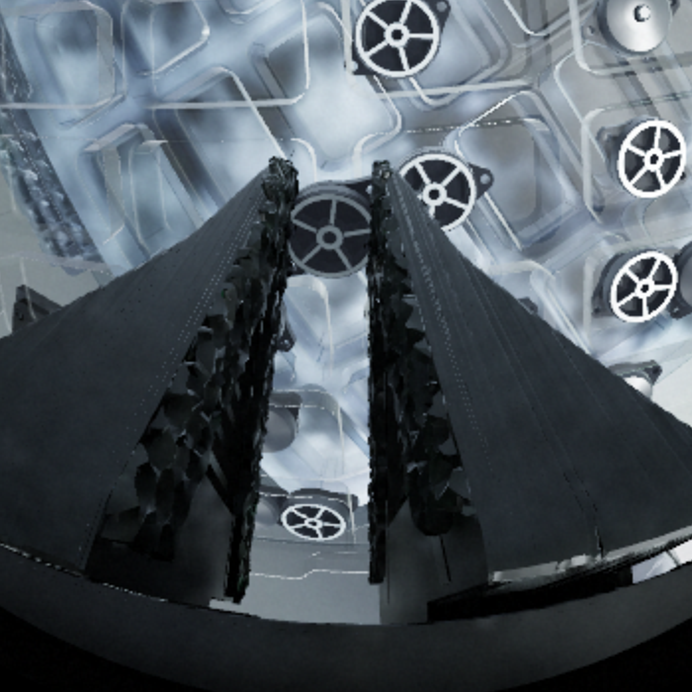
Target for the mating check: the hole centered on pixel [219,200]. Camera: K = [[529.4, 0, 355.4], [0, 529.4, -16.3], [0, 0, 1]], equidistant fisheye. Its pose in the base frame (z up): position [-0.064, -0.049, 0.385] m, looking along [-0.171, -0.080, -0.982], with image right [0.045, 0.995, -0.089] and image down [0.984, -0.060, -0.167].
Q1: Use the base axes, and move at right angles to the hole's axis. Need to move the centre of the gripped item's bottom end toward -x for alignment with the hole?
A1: Yes
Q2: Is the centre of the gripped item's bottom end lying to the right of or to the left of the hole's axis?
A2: Right
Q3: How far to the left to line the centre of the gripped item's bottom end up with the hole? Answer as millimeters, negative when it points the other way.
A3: 24.8
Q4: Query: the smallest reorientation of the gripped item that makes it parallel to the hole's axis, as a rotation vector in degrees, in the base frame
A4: [4, -6, 0]
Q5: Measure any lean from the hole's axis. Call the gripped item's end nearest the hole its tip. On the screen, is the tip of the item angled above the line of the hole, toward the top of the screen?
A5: Yes
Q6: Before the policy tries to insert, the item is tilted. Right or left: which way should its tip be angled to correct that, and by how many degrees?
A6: Right, 4 degrees
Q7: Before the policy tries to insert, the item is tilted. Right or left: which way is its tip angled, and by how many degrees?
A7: Left, 4 degrees
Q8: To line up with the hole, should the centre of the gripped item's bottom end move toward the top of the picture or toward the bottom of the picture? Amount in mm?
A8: 2.4 mm up
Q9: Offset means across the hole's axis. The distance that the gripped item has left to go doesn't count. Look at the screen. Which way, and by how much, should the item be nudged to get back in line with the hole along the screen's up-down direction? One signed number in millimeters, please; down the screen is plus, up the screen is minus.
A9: -2.4 mm
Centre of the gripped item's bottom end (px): (331, 225)
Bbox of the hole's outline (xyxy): [129, 137, 321, 259]
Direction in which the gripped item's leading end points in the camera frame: [0.01, 0.08, 1.00]
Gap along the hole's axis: 5.1 mm
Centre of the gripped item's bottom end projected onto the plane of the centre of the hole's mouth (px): (334, 218)
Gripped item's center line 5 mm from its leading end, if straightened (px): (328, 232)
